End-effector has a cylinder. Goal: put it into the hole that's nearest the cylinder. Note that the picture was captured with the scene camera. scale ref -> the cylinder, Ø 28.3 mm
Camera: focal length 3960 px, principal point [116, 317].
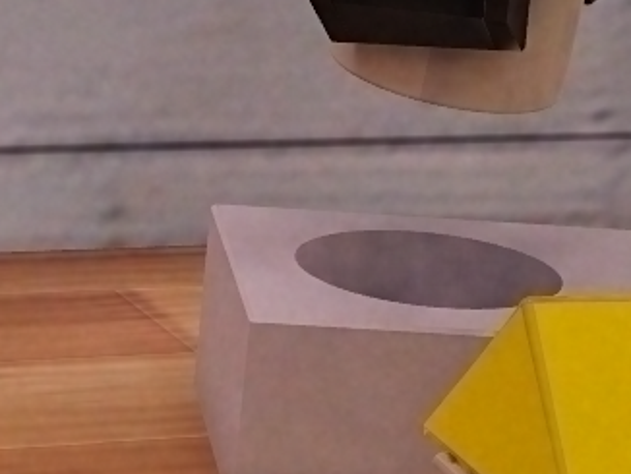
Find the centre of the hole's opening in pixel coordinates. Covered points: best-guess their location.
[428, 268]

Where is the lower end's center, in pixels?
[444, 73]

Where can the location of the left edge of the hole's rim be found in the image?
[294, 253]

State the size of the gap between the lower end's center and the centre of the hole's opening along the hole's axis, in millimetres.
24.1 mm

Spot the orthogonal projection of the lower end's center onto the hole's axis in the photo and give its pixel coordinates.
[450, 75]

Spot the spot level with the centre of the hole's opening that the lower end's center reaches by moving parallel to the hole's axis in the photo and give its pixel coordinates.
[422, 266]

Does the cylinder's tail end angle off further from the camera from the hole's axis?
No

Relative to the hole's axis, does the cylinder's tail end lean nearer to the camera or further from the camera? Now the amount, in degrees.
Nearer, 3 deg

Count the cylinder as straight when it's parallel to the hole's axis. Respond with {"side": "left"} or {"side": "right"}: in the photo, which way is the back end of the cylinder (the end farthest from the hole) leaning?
{"side": "right"}

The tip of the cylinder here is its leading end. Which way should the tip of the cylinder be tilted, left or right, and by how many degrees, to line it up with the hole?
Right, 6 degrees

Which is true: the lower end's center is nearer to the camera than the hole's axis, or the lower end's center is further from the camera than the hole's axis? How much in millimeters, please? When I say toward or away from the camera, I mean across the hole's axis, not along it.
Further, 0.8 mm
